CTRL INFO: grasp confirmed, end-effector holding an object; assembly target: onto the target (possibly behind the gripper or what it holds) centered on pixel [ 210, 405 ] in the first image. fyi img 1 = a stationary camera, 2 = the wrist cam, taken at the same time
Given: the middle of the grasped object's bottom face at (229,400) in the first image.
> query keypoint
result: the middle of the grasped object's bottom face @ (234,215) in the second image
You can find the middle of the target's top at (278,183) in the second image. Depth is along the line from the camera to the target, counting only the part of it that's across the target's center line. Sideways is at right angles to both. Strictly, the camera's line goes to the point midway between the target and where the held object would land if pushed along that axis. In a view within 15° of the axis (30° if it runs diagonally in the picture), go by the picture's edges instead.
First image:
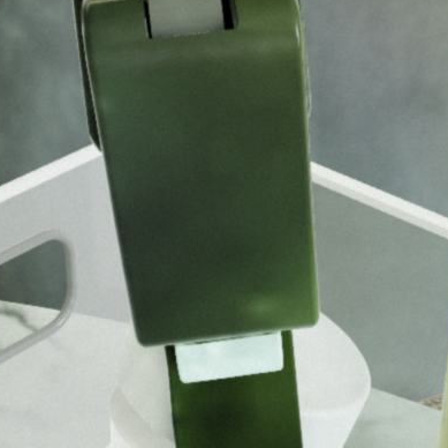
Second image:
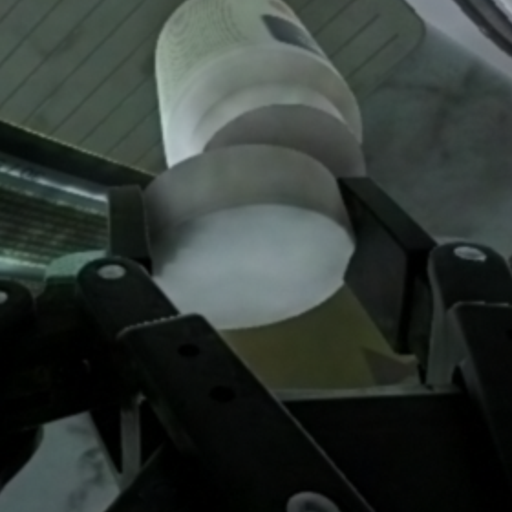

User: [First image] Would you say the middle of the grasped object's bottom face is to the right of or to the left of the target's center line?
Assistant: Right
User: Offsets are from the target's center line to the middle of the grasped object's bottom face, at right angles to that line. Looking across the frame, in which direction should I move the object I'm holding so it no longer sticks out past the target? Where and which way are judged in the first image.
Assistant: To the left.
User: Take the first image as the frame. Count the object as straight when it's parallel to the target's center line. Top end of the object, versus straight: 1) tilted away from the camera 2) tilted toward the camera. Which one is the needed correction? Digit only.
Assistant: 2
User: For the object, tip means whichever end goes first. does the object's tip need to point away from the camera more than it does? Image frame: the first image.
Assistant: yes
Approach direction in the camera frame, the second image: [0.02, -0.41, 0.91]
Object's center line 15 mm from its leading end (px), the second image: (246,270)
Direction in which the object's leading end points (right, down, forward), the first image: [-0.38, 0.84, 0.38]
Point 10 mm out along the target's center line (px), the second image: (287,204)
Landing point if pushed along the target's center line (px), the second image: (229,193)
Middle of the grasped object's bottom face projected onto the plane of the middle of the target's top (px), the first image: (227,441)
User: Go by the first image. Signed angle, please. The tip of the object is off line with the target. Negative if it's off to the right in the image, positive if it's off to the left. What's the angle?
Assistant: 20°
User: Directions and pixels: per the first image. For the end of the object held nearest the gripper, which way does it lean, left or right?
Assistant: right
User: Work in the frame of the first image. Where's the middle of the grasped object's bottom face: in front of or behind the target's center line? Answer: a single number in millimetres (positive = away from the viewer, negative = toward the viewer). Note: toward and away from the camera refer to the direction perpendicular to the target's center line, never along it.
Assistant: -11
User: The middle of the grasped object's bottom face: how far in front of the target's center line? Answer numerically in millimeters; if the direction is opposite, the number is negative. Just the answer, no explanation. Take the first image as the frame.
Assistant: 11
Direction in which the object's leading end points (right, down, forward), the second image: [-0.04, -0.70, 0.71]
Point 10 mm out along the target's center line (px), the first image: (211,364)
